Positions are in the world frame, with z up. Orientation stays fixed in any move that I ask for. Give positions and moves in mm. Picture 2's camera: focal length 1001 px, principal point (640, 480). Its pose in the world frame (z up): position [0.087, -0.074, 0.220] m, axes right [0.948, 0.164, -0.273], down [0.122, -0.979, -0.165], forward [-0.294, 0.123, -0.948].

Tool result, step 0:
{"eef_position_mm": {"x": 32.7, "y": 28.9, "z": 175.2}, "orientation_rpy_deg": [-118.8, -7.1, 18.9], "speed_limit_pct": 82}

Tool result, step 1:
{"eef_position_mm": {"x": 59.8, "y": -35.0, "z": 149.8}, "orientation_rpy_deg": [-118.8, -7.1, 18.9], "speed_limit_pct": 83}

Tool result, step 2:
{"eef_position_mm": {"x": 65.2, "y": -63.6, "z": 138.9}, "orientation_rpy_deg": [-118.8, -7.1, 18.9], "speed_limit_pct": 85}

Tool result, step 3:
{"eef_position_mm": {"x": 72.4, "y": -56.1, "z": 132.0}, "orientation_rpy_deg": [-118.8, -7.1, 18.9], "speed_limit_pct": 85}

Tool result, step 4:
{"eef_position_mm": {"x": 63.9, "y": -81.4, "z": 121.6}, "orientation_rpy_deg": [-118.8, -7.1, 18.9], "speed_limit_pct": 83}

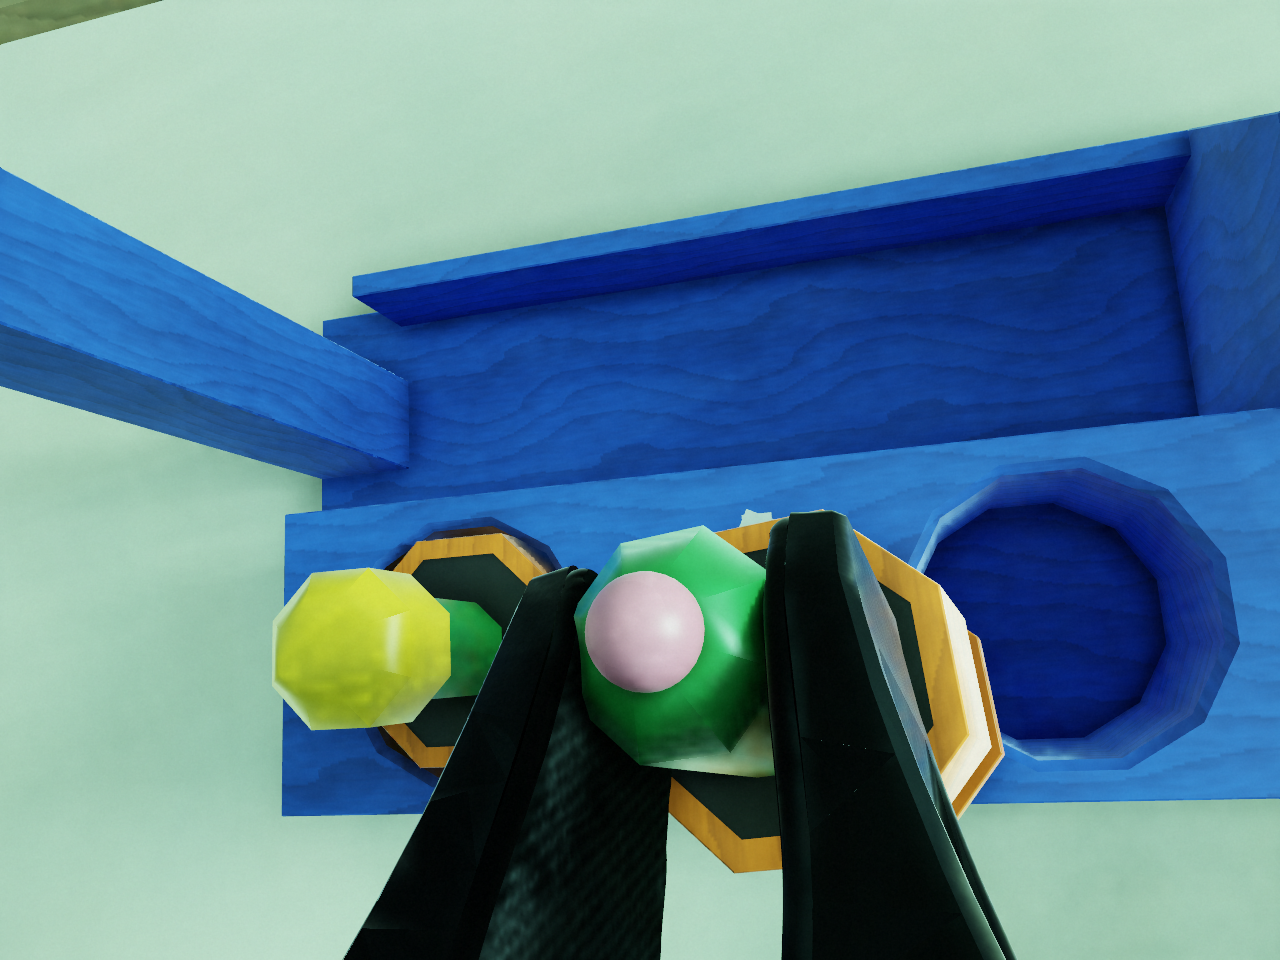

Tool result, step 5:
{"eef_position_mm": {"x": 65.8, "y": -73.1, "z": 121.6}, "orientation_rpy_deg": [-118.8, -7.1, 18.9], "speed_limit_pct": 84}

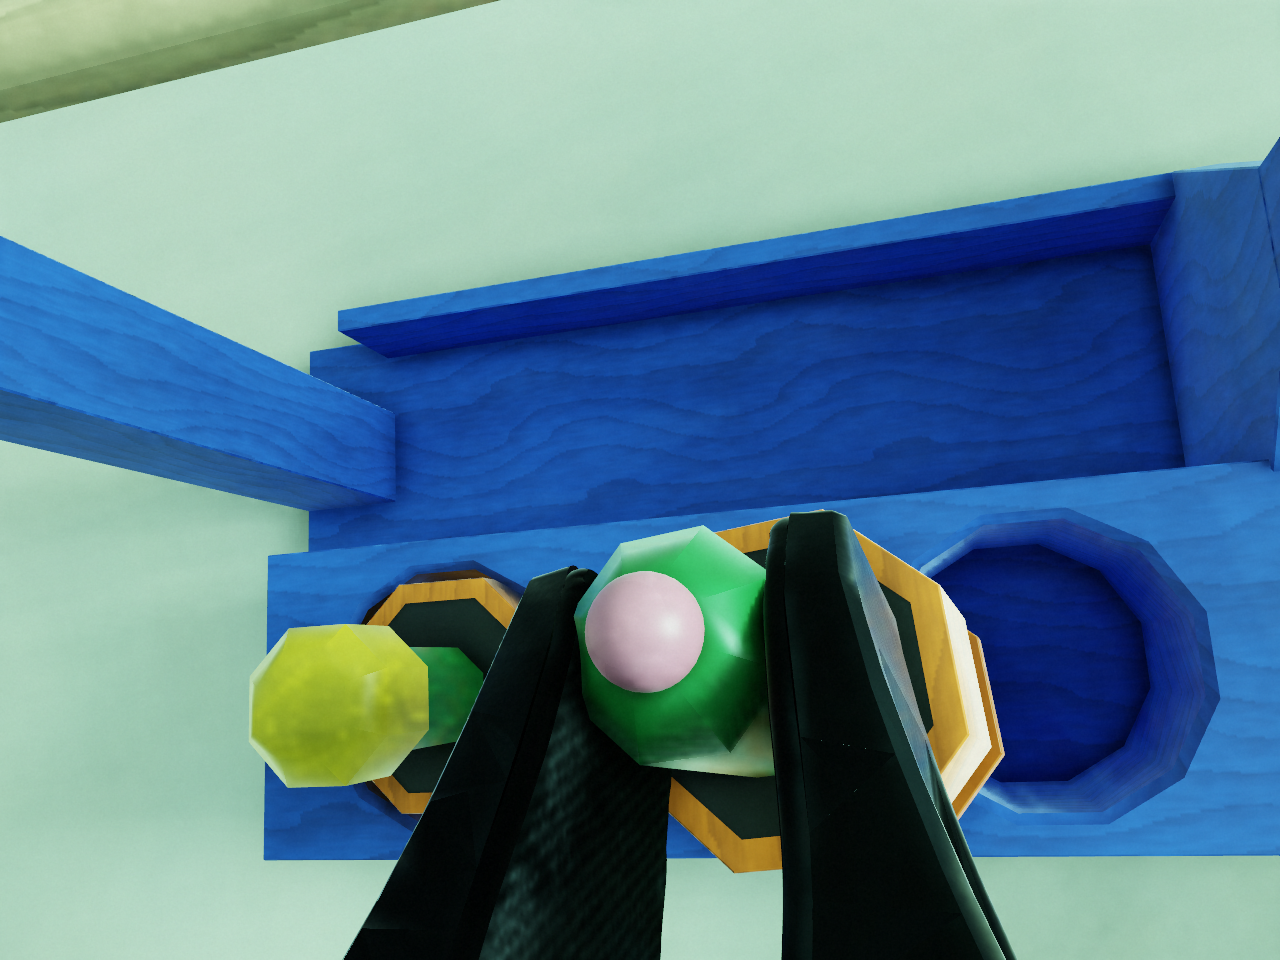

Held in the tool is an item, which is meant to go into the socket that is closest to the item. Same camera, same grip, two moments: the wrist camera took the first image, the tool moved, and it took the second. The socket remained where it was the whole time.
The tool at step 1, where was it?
{"x": 59.8, "y": -35.0, "z": 149.8}

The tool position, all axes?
{"x": 65.8, "y": -73.1, "z": 121.6}

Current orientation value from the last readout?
[-118.8, -7.1, 18.9]
